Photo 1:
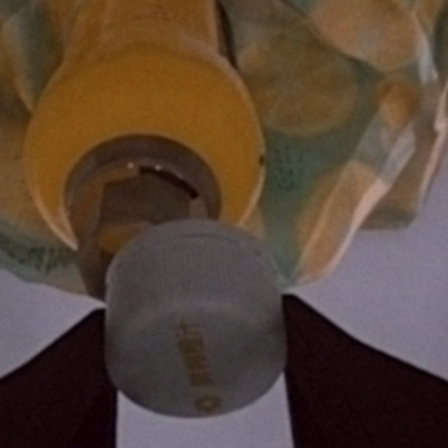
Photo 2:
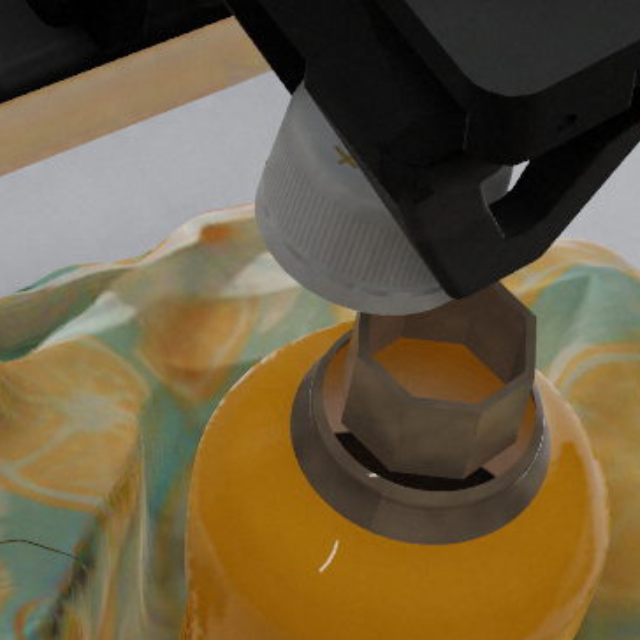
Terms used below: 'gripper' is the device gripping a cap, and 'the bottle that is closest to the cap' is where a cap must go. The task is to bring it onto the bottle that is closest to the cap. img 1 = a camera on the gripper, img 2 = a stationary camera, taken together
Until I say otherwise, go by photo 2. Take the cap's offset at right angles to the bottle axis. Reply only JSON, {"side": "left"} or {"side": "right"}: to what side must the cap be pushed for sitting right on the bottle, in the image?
{"side": "right"}
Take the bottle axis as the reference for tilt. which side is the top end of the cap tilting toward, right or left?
right
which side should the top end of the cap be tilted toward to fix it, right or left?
left
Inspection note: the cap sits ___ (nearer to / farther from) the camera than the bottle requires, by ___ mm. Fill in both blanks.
Farther from, 2.5 mm
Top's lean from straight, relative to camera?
6° away from the camera.
